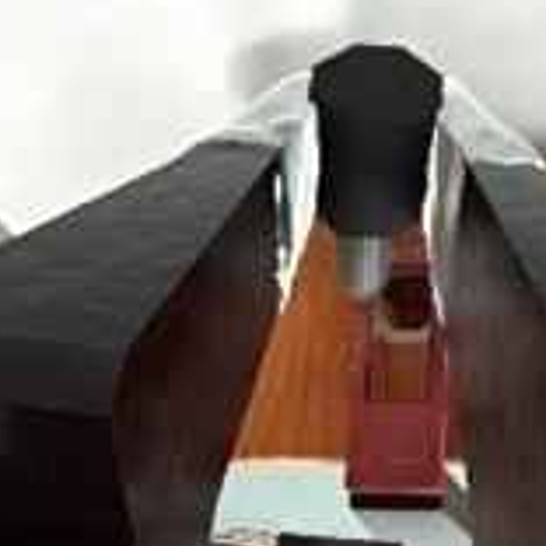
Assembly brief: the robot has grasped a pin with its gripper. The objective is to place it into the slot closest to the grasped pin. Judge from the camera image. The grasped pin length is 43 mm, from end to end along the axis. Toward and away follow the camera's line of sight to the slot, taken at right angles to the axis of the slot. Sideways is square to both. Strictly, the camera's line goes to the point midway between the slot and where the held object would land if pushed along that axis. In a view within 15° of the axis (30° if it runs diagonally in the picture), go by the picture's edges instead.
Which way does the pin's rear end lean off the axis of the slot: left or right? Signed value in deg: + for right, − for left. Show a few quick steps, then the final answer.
Leading end at [360, 287]
30 mm back along its center line: [371, 153]
If it were straight, that would be at [306, 192]
The difference has a component of 76.1 px right
At about 7.62 px/mm, that's 76.1 / 7.62 = 10.0 mm
Its rear end leans asin(10.0 / 30) = 19° that way, so its leading end points left
=> +19
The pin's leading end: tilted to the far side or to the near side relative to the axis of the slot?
near side
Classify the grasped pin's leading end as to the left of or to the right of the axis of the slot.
left
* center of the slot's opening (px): [401, 333]
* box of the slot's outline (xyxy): [367, 267, 433, 400]
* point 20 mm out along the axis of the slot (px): [375, 285]
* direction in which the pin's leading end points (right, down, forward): [-0.03, 0.76, 0.64]
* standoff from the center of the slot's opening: 22.9 mm
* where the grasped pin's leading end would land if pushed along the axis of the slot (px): [391, 341]
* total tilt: 20°
